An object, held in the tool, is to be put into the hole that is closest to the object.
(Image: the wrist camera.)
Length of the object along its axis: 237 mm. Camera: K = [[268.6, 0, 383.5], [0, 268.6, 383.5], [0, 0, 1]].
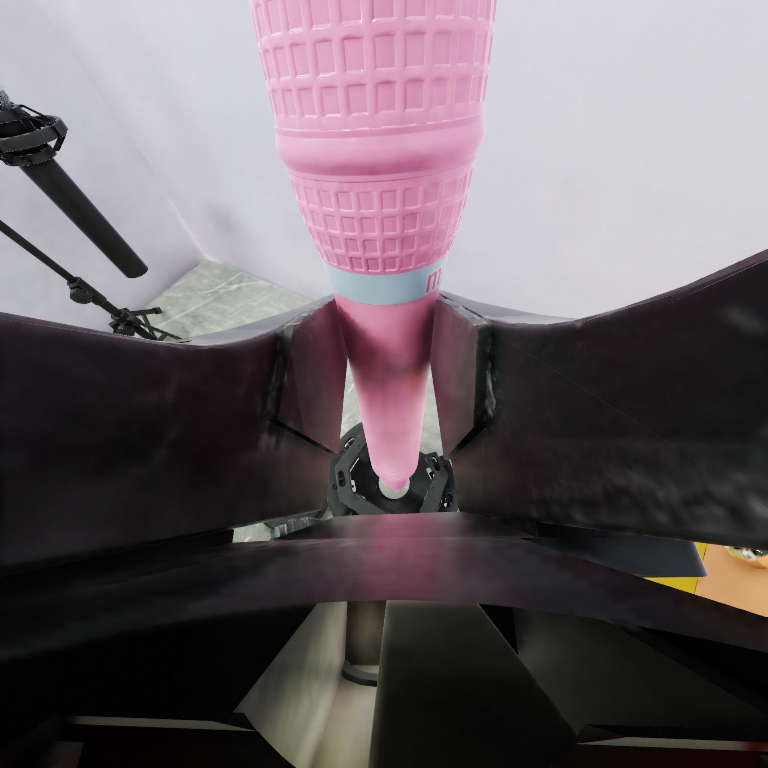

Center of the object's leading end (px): (395, 480)
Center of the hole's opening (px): (393, 481)
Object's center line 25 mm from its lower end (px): (394, 466)
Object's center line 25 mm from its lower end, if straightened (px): (394, 474)
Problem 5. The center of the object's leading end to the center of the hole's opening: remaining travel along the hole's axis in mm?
Unclear from nearly end-on: about 6 to 32 mm. A look from the side would help.
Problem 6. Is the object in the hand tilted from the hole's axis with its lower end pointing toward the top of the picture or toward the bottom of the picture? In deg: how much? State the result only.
14 degrees down
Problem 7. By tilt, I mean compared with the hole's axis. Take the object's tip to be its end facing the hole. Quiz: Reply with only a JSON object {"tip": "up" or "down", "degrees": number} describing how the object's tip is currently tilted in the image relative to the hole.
{"tip": "down", "degrees": 14}
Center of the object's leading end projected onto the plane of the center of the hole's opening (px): (395, 485)
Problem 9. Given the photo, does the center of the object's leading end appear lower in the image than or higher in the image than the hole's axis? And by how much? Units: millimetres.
3 mm lower
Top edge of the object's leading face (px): (395, 469)
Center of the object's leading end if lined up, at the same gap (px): (392, 476)
